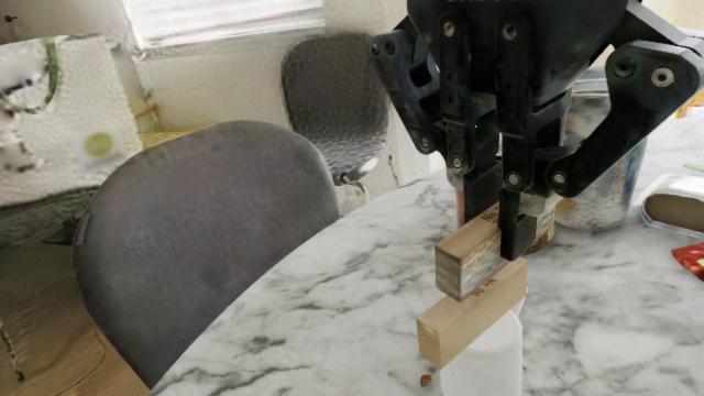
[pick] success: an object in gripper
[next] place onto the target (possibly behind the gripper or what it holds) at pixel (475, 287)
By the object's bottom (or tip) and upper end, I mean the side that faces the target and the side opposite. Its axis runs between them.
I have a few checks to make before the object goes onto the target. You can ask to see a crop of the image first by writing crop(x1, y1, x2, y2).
crop(380, 86, 690, 396)
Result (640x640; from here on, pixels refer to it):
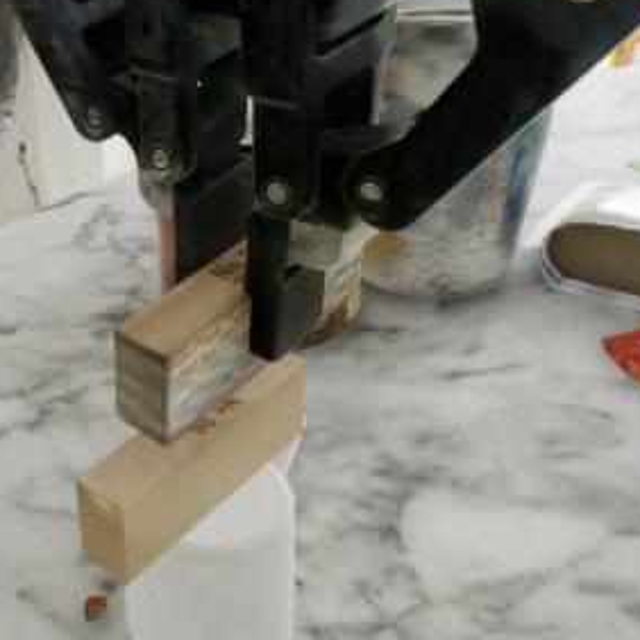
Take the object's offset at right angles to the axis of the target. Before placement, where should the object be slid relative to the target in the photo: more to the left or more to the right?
It should be slid more to the left.
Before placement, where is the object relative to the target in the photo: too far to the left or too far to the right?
It's too far to the right.
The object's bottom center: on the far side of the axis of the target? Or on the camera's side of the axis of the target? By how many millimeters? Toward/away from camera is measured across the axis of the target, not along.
2.3 mm to the camera's side
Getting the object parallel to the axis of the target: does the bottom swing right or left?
right
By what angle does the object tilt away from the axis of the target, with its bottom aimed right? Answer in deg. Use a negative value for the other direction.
-3
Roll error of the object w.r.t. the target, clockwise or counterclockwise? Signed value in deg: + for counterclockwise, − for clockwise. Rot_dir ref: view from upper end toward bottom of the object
1
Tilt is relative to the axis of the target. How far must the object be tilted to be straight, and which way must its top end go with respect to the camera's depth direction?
4 degrees, top end away from the camera
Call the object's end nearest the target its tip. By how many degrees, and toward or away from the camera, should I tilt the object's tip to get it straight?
4 degrees, toward the camera.
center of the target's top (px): (197, 416)
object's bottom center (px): (243, 351)
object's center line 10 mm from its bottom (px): (245, 317)
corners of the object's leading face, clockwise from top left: (113, 417), (303, 272), (356, 293), (167, 450)
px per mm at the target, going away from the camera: 2.5
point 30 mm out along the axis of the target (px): (195, 316)
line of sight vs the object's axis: 51 deg
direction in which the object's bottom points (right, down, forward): [0.11, 0.85, 0.51]
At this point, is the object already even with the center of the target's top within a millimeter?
no
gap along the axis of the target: 21.7 mm
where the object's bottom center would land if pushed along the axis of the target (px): (243, 424)
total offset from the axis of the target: 11.0 mm
